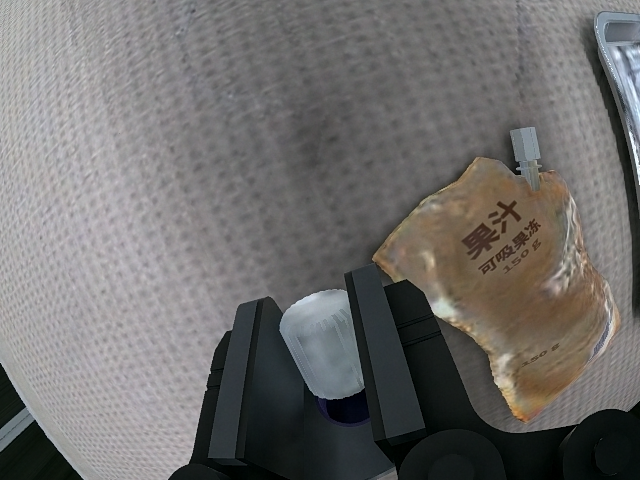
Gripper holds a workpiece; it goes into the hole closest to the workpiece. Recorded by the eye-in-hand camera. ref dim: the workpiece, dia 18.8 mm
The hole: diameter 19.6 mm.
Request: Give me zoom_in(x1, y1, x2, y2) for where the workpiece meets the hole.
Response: zoom_in(270, 260, 460, 450)
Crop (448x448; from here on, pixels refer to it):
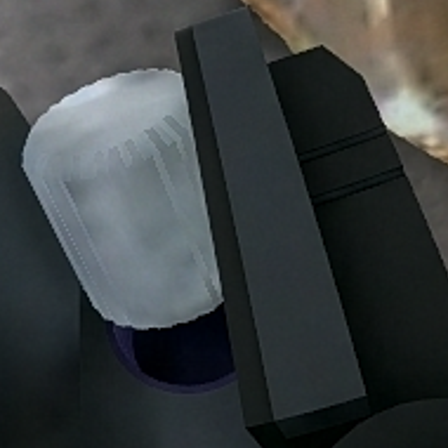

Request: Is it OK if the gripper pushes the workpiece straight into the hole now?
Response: No. Tilt the workpiece's tail end 31 degrees to the near side, pivoting on its leading end. Then push it straight in.

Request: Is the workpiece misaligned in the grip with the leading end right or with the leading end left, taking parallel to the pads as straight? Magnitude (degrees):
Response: 0 degrees

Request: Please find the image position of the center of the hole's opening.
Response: (190, 311)

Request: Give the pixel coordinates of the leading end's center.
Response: (174, 269)

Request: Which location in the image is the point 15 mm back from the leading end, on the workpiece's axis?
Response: (126, 157)

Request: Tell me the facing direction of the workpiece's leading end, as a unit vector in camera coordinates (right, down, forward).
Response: [0.35, 0.91, 0.21]

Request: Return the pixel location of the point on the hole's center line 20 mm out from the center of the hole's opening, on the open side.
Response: (164, 254)

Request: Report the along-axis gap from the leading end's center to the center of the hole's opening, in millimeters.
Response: 15.3 mm

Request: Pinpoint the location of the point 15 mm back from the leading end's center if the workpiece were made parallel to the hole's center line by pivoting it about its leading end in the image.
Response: (149, 211)

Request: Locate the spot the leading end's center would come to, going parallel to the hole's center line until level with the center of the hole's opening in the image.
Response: (192, 310)

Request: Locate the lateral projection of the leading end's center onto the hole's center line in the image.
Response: (171, 270)

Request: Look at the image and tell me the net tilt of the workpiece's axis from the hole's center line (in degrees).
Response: 31 degrees
